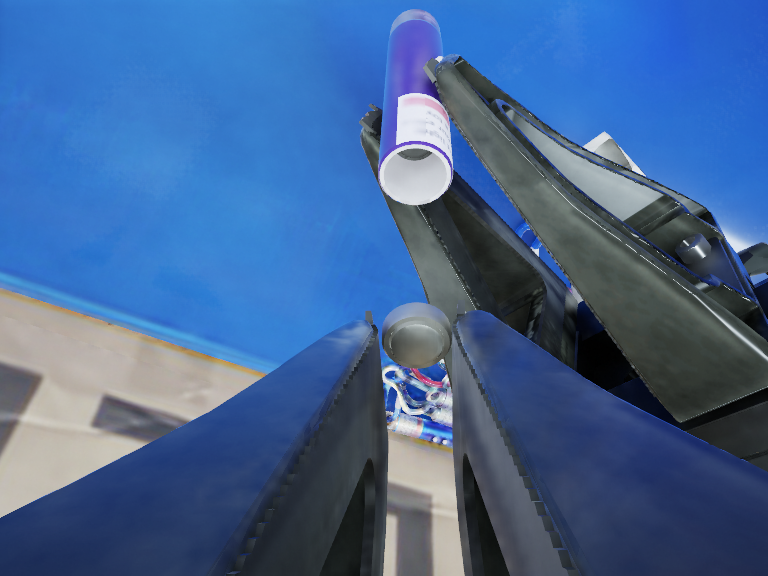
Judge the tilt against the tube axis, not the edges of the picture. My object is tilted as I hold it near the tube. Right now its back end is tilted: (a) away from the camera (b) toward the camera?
b
